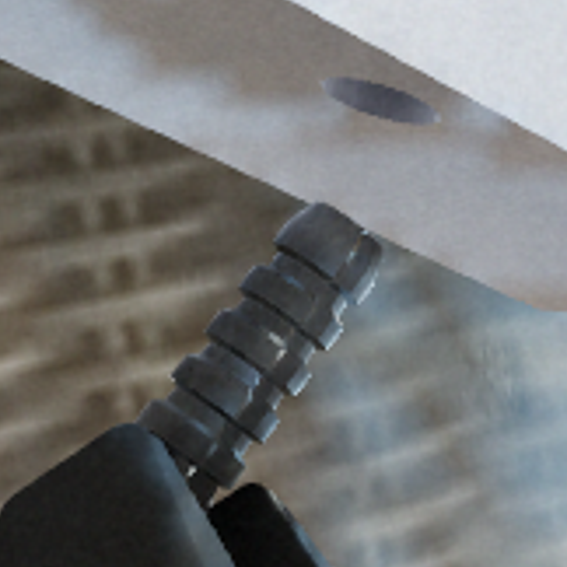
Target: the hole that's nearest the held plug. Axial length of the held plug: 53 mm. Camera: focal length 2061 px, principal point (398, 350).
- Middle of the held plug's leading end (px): (351, 224)
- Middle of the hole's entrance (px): (380, 101)
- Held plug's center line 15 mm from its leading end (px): (245, 370)
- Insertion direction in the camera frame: [0.28, -0.95, 0.14]
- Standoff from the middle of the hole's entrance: 9.9 mm
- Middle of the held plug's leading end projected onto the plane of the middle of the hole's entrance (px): (385, 112)
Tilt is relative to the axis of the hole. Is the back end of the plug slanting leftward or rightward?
It slants leftward.
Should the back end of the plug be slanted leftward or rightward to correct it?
It should be slanted rightward.
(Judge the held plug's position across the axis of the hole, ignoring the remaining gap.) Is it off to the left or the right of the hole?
right
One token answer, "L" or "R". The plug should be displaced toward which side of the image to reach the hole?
L
